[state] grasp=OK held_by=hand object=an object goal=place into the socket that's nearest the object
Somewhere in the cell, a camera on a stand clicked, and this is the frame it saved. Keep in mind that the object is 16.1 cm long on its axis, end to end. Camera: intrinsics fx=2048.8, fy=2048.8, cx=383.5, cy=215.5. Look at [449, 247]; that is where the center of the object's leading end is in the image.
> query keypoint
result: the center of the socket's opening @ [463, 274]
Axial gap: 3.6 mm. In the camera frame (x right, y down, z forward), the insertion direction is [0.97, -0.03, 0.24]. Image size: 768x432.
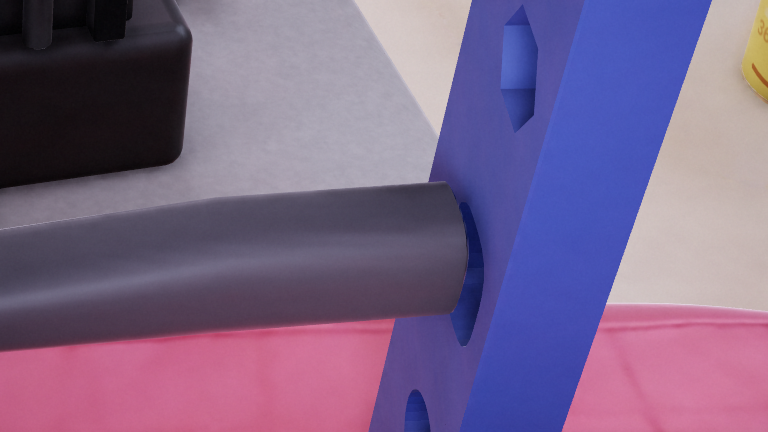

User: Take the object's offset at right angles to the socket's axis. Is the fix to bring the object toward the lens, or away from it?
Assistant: Away from the lens, 3.7 mm.
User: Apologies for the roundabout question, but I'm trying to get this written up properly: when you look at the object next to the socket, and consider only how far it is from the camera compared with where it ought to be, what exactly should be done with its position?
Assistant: Move it farther from the camera
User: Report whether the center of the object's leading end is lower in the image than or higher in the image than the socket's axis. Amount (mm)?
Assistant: Higher, 5.2 mm
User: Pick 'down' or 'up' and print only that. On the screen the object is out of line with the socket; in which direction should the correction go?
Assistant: down
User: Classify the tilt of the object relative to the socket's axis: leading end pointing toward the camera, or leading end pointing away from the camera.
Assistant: Away
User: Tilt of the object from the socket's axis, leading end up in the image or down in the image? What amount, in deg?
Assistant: Up, 2.0 degrees
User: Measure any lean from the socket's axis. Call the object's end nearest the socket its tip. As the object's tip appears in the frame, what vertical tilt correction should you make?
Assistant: Tip tilted down
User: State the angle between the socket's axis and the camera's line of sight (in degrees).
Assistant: 74.2 degrees
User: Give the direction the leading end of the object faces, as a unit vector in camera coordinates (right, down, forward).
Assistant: [0.96, -0.06, 0.29]
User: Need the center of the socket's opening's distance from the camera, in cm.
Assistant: 40.1 cm
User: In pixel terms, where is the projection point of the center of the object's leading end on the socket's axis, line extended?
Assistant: [445, 274]
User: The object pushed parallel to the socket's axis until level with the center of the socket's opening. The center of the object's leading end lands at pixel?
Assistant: [467, 247]
